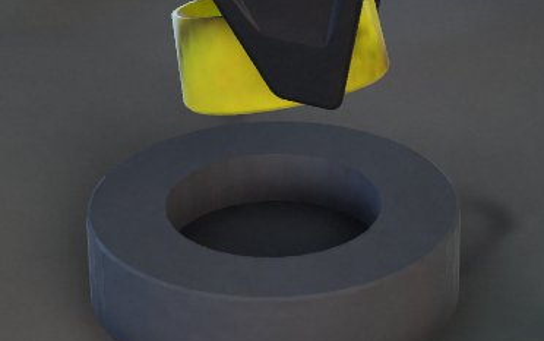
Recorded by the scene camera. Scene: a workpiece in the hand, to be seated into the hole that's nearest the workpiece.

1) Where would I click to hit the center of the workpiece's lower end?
[287, 88]
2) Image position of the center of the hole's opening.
[273, 203]
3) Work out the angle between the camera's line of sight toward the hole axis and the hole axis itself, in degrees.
61°
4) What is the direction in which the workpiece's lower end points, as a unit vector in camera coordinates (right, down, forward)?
[0.18, 0.96, 0.19]
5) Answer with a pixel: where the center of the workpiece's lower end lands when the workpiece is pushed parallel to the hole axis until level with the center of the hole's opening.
[290, 227]
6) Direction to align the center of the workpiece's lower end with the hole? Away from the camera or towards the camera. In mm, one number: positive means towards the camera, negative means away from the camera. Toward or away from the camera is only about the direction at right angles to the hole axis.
-9.7
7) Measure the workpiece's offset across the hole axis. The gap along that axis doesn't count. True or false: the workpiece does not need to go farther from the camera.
False
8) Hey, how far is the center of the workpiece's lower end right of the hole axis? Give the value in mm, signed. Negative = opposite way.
+3.2
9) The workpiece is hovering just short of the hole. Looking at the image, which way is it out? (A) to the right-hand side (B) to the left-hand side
A
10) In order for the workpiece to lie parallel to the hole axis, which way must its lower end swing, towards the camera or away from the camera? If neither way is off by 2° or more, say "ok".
away
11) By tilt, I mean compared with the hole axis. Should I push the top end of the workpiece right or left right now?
Right
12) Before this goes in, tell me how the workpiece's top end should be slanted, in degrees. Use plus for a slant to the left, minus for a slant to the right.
-9°
